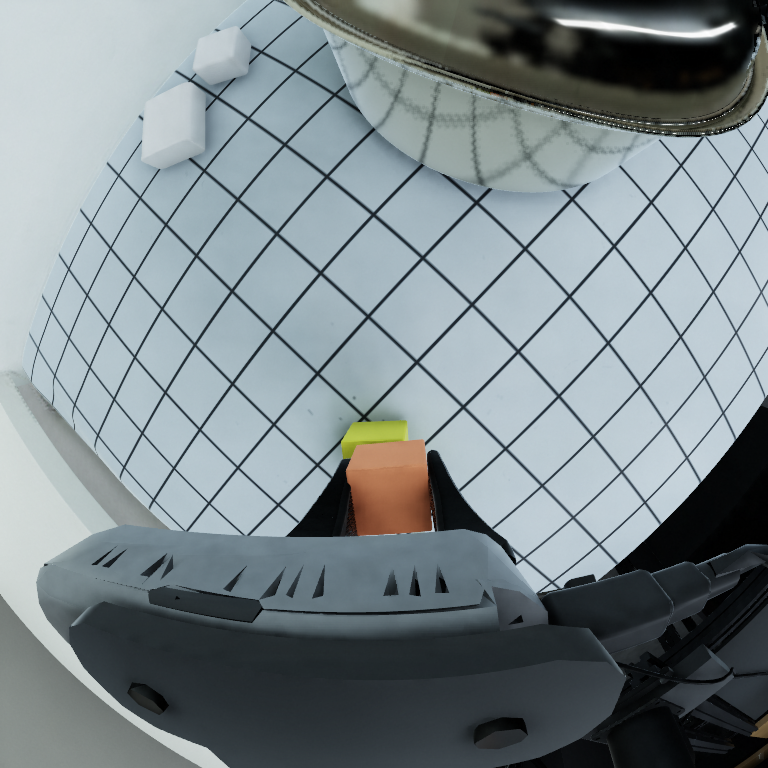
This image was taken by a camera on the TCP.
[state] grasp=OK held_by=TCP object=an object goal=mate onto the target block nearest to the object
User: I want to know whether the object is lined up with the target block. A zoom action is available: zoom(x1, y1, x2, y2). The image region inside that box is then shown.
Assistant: zoom(310, 360, 520, 570)
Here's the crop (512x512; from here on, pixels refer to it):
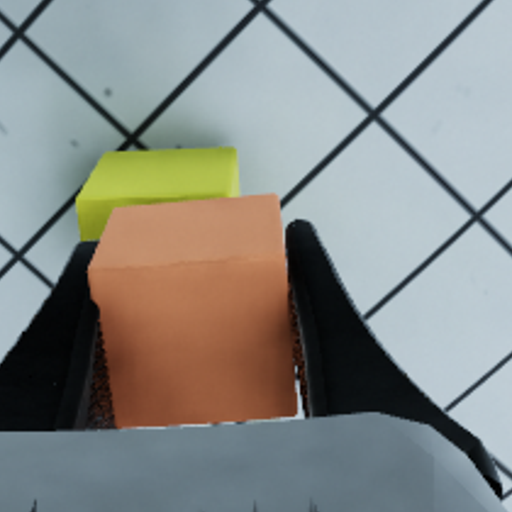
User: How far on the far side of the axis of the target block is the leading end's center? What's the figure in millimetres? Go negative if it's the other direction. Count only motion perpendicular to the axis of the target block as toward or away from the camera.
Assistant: -5
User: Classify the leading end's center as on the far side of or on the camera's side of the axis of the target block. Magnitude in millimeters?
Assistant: 5 mm to the camera's side
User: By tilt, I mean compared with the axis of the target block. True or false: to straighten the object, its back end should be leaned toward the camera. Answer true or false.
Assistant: false
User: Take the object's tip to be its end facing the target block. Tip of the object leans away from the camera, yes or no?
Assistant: Yes
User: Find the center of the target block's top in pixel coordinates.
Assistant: (157, 268)
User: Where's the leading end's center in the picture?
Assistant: (203, 273)
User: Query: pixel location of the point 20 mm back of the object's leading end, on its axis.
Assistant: (198, 315)
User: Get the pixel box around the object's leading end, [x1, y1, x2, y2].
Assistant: [111, 190, 291, 349]
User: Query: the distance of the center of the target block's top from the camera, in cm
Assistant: 20.3 cm
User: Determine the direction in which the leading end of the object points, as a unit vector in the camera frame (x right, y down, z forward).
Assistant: [0.07, -0.17, 0.98]
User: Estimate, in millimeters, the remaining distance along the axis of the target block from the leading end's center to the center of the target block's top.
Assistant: 8 mm
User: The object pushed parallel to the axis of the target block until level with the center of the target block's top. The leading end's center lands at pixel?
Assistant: (206, 258)
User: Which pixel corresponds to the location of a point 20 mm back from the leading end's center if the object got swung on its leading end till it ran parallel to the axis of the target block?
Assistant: (194, 318)
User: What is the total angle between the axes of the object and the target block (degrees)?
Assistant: 3
